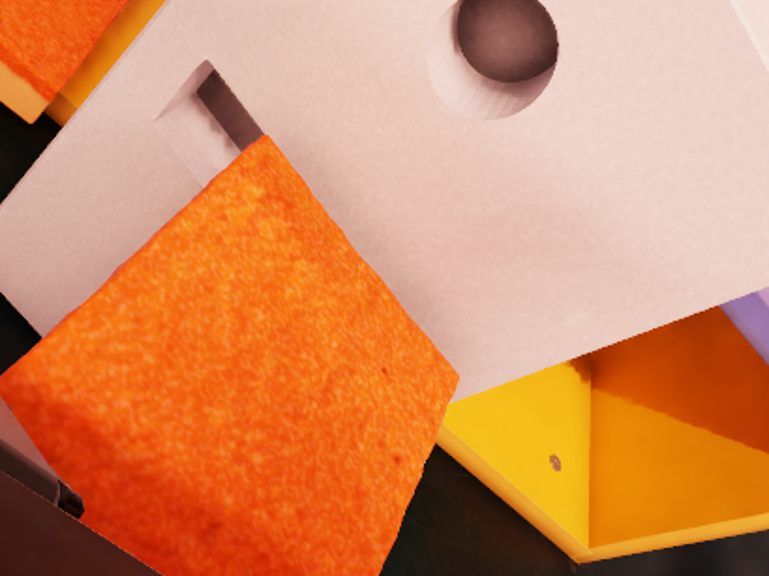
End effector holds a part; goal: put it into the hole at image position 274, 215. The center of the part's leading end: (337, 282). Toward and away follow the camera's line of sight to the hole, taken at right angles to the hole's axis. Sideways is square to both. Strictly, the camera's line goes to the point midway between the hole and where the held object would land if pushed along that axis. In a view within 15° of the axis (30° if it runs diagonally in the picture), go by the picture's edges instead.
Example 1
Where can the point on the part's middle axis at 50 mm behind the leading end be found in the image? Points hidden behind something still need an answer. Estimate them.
(240, 420)
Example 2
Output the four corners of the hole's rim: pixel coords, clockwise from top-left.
(207, 58), (399, 310), (330, 345), (149, 119)
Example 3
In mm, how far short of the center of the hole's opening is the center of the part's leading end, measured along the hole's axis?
9.2 mm
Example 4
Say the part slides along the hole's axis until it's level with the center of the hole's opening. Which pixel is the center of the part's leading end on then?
(351, 262)
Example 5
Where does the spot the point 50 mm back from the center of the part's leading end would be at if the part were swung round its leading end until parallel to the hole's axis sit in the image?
(238, 422)
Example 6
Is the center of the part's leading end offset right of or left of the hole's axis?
right
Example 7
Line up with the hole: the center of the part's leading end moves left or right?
left
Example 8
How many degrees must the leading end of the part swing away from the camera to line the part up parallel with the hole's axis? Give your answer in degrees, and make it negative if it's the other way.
-1
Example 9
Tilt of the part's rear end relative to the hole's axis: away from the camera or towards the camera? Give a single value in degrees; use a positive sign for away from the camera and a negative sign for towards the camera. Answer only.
-1
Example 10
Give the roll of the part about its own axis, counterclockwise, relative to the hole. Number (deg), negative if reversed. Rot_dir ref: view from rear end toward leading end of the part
1
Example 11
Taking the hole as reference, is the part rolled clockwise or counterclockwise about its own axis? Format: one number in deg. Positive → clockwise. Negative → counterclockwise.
-1
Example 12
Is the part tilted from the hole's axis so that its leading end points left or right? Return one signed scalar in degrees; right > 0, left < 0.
0
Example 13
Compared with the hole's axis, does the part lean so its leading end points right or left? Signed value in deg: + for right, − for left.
0
